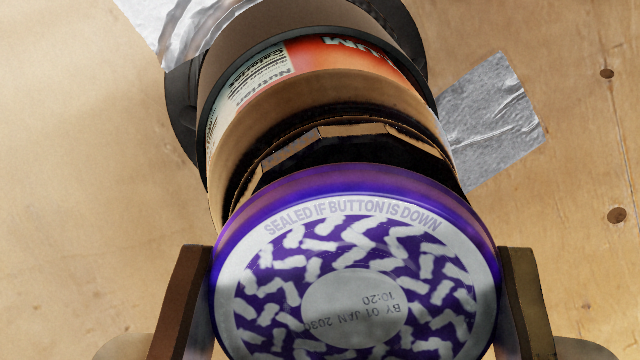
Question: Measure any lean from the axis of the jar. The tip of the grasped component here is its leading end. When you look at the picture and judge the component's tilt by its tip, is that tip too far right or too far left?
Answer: The tip is too far right.
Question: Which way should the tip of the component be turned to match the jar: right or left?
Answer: Left
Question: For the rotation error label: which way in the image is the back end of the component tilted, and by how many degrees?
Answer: Left, 11°
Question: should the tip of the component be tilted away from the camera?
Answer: yes
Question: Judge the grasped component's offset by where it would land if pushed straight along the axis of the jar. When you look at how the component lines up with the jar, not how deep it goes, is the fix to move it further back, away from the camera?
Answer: No
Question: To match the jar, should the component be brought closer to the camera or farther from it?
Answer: Closer
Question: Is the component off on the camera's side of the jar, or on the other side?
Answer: the other side
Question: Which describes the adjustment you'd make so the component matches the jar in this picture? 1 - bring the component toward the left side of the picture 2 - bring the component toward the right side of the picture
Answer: 2
